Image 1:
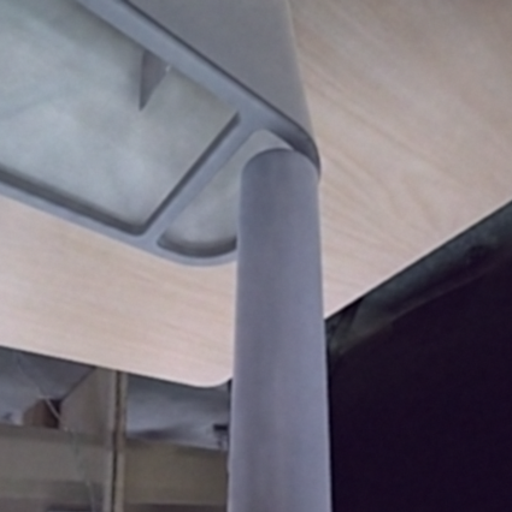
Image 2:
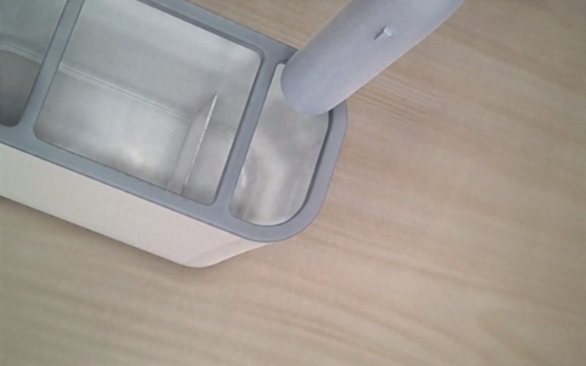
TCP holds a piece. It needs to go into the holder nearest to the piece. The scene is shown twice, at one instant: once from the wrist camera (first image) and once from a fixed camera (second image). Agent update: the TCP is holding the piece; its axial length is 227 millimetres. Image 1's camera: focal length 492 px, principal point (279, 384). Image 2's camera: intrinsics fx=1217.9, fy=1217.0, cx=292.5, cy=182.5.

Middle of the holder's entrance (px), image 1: (233, 210)
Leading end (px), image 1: (279, 177)
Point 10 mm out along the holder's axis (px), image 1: (235, 233)
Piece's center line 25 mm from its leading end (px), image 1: (279, 241)
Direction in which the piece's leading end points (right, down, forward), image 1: [0.00, -0.92, 0.38]
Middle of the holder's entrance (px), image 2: (288, 147)
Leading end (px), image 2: (310, 84)
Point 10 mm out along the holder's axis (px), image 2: (296, 141)
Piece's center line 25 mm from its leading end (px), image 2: (328, 68)
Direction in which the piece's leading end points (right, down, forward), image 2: [-0.25, 0.15, 0.96]
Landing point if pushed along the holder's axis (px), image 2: (305, 87)
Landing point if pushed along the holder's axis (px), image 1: (277, 164)
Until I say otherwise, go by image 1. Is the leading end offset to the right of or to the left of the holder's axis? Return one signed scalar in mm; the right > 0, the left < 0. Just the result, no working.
+16.2
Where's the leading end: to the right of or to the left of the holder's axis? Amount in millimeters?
16.2 mm right
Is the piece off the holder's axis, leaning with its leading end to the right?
Yes
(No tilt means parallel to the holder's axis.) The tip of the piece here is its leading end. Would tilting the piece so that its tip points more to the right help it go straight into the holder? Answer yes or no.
no
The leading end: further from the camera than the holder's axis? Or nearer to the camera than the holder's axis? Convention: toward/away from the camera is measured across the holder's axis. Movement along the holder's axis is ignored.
Nearer
